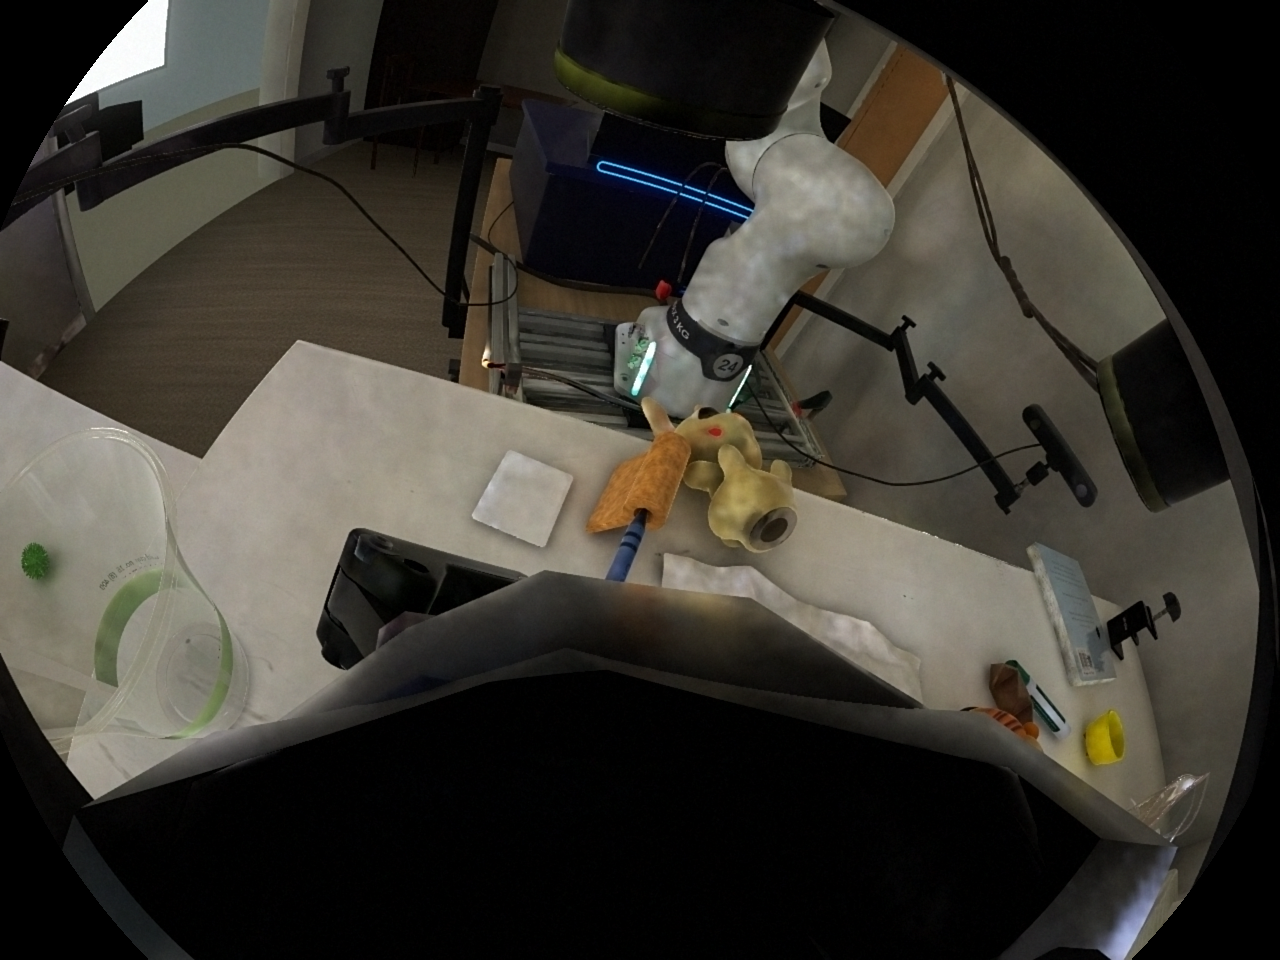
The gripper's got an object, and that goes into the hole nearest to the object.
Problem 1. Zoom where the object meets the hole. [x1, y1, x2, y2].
[580, 450, 680, 550]
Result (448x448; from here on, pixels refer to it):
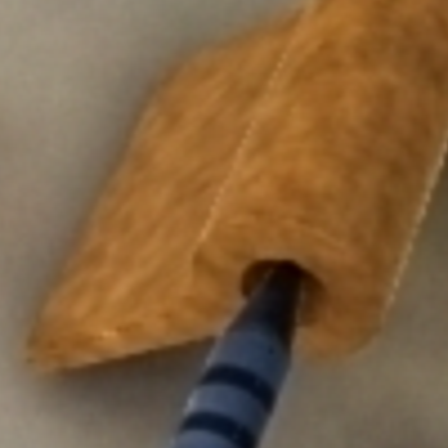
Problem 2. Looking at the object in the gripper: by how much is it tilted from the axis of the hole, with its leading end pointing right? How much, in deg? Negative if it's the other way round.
0
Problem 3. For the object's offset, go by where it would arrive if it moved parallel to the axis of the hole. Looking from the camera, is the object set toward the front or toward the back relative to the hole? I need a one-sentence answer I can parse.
It is set toward the front.
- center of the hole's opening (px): [285, 293]
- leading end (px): [290, 268]
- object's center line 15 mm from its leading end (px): [245, 376]
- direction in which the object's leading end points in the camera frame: [0.31, -0.66, 0.68]
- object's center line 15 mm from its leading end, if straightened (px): [245, 376]
